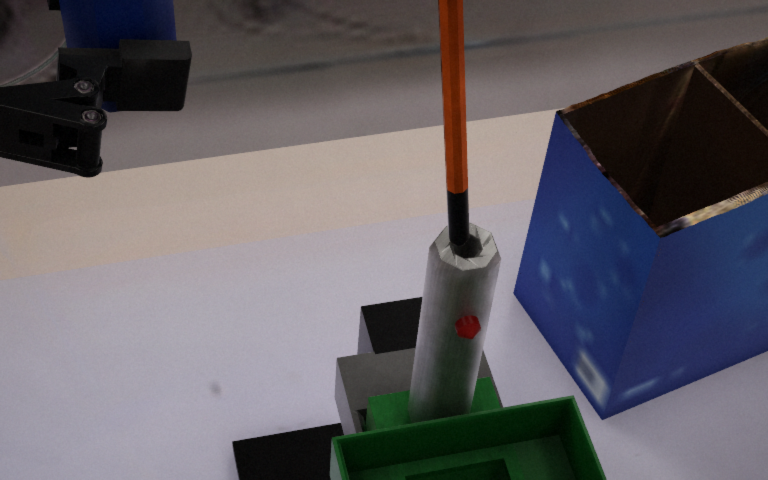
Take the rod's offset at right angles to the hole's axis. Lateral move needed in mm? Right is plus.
2.7 mm
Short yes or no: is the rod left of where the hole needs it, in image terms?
Yes
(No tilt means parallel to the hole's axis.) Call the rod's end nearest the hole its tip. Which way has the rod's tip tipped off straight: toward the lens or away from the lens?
Toward the lens, by 2°.
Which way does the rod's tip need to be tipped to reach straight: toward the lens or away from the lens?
Away from the lens, by 2°.
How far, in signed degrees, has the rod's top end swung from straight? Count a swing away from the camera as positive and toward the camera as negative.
+2°
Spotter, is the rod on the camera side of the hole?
Yes
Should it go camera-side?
No.
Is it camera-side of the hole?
Yes.
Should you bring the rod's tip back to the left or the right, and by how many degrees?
The left, 8°
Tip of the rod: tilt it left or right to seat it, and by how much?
Left by 8°
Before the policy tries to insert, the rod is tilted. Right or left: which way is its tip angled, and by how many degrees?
Right, 8 degrees
